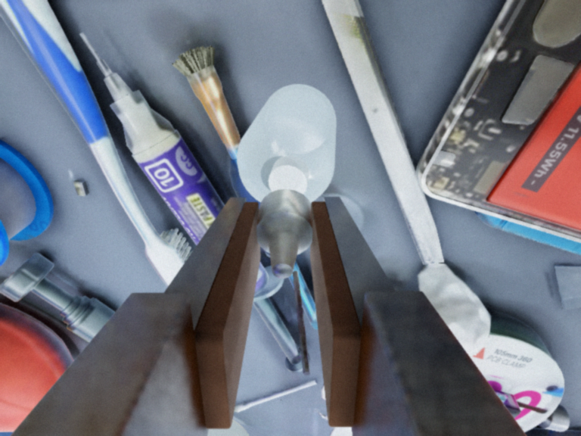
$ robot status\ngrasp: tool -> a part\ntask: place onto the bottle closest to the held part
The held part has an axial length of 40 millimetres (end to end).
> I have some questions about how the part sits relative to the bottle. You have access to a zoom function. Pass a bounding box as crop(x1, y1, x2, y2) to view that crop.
crop(150, 90, 370, 310)
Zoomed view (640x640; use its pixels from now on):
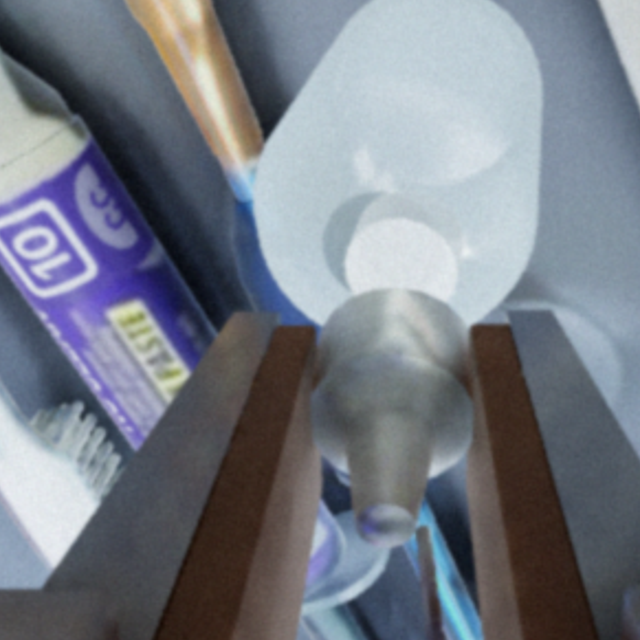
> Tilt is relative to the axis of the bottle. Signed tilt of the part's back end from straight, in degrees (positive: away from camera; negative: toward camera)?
+3.1°
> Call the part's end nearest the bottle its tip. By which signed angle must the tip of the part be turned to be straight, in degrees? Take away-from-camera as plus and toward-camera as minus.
+3.1°
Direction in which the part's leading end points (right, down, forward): [0.02, -0.60, 0.80]
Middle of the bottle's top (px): [401, 270]
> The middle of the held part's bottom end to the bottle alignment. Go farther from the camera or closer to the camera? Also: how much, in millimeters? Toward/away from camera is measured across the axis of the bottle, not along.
Closer, 4.9 mm
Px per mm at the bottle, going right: 11.8
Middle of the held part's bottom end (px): [395, 353]
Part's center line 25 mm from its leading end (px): [382, 585]
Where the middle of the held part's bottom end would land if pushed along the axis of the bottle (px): [402, 322]
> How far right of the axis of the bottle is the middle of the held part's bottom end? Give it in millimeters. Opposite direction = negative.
1.1
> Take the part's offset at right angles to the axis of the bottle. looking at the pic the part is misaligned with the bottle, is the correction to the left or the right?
to the left
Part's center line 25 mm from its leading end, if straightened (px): [346, 563]
